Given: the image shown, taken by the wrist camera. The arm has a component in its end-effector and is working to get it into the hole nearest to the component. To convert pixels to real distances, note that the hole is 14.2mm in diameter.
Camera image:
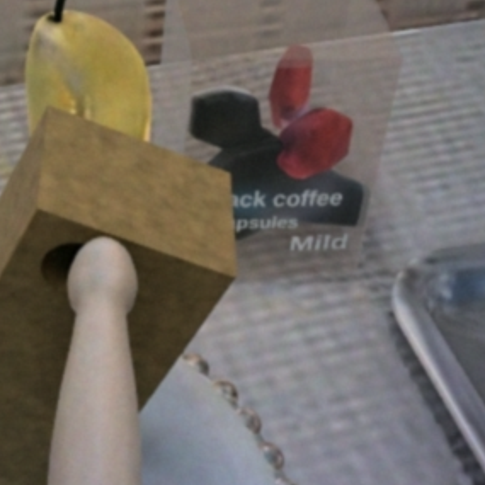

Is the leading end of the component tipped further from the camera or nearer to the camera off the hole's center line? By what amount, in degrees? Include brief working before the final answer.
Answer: If it were straight, the component would be seen about 43° from end-on
It's seen about 43° from end-on
Its tail end leans 43 - 43 = 0°
Answer: 0°
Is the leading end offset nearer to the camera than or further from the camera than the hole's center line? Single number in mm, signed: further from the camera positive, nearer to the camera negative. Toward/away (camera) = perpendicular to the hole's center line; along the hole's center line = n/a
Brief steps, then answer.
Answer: Leading end at (103, 246), hole at (75, 268)
Gap along the axis ≈ 0.7 mm
Pushed straight in, it lands at (103, 243)
Its miss has a component of 26.5 px nearer to the camera
Scale that way ≈ 3.63 px/mm
Offset = 26.5 / 3.63 = 7.3 mm
Answer: -7.3
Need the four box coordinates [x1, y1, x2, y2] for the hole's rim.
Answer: [40, 243, 110, 293]
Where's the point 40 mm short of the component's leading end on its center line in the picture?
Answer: (98, 400)
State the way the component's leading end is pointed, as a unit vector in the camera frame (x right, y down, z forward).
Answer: [-0.01, -0.64, 0.77]
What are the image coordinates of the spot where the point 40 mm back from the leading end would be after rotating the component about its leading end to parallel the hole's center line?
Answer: (96, 399)
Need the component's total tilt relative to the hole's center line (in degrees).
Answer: 1°
